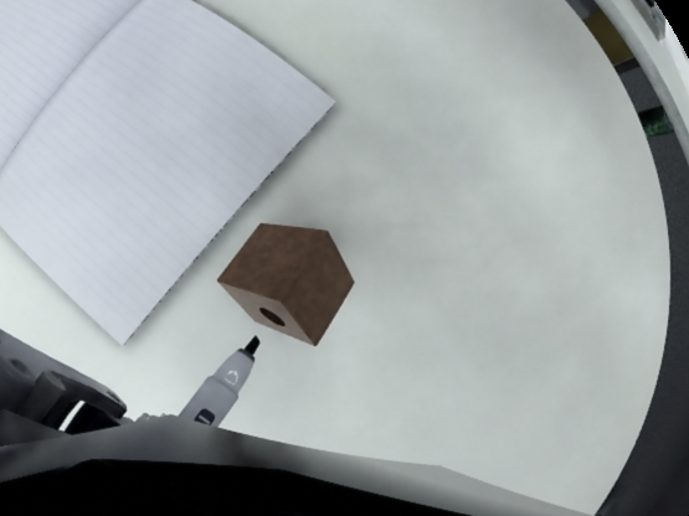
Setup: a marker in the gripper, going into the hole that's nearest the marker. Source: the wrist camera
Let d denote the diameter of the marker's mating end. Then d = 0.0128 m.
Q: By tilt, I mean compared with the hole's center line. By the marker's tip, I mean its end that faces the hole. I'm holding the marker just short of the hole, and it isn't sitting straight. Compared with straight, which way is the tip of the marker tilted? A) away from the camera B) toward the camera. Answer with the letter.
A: A
